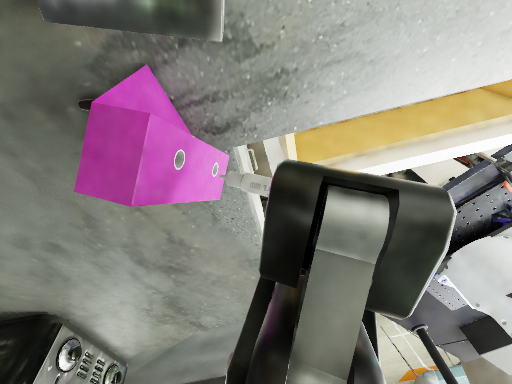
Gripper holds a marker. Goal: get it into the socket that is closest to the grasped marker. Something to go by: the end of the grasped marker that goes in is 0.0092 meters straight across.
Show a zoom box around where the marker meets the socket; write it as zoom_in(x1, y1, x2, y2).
zoom_in(150, 70, 300, 220)
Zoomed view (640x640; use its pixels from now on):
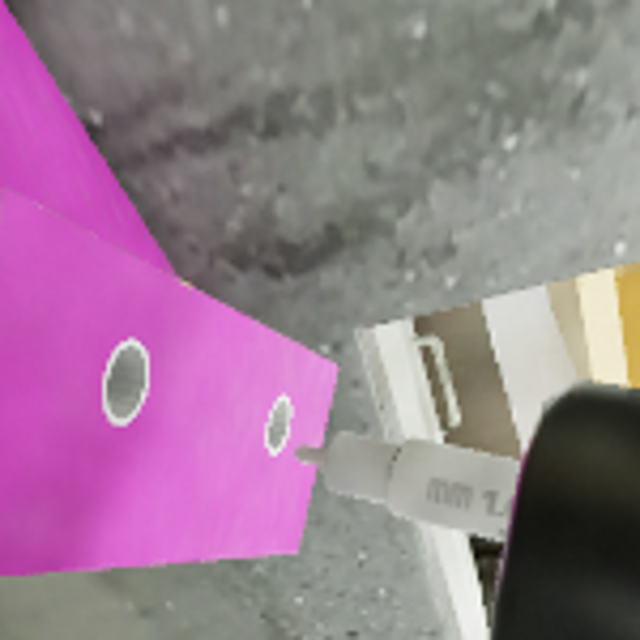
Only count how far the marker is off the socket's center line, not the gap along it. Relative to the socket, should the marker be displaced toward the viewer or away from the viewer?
Toward the viewer
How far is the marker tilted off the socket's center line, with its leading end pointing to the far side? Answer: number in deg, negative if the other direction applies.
4
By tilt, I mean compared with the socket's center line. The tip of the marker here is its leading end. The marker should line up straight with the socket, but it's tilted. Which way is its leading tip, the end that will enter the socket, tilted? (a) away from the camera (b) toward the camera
a
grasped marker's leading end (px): [295, 451]
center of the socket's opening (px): [126, 382]
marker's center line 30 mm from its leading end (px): [482, 495]
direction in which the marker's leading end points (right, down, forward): [-0.94, -0.23, 0.25]
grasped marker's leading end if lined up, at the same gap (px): [282, 416]
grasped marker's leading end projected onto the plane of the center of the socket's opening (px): [147, 418]
